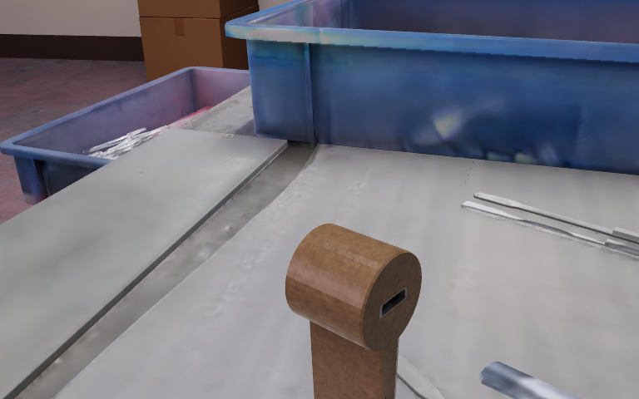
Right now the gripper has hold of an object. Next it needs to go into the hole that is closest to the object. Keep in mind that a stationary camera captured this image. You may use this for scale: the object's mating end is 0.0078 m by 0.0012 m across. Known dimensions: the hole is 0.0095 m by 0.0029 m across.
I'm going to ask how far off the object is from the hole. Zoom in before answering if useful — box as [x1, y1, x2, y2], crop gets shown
[290, 109, 580, 399]
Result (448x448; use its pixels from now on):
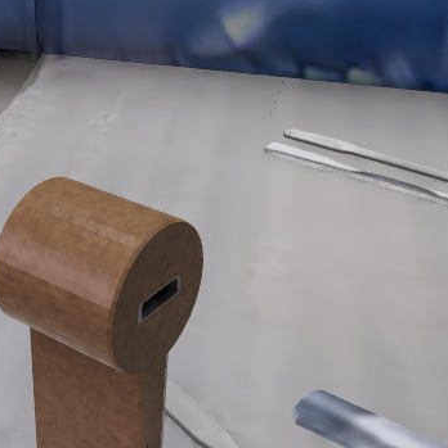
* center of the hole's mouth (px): (159, 298)
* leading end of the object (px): (300, 401)
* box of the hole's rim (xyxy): [141, 277, 177, 319]
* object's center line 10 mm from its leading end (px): (371, 434)
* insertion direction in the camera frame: [-0.76, -0.26, 0.59]
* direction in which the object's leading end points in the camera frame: [-0.76, -0.26, 0.59]
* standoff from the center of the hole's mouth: 25.5 mm
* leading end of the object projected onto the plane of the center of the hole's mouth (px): (144, 330)
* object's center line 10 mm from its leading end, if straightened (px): (371, 434)

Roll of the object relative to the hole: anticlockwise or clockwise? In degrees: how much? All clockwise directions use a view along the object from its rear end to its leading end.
3° clockwise

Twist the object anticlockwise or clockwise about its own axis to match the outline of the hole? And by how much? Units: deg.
3° anticlockwise
